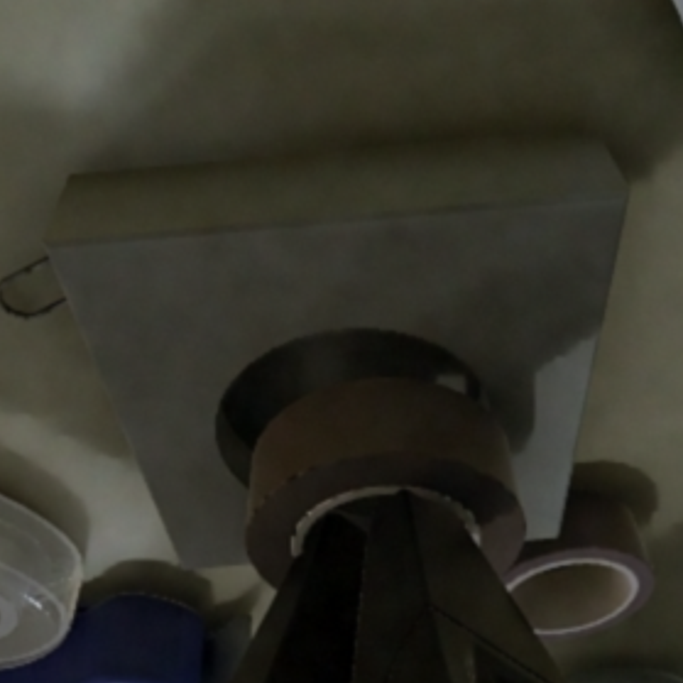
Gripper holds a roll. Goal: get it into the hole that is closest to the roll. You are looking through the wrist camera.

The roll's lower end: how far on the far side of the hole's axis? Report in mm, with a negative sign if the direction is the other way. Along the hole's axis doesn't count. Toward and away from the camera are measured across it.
7.2

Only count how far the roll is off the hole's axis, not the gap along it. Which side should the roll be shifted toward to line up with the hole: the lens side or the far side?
the lens side

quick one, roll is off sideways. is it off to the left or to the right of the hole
to the right

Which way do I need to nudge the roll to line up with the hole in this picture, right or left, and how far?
Left, 3.8 mm
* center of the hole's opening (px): x=354, y=435
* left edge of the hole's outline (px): x=217, y=446
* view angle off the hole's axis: 47°
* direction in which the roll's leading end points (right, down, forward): [-0.04, -0.72, 0.69]
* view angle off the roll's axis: 50°
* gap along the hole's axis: 1.3 mm
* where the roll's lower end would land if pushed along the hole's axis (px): x=380, y=463
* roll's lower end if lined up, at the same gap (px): x=354, y=441
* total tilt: 1°
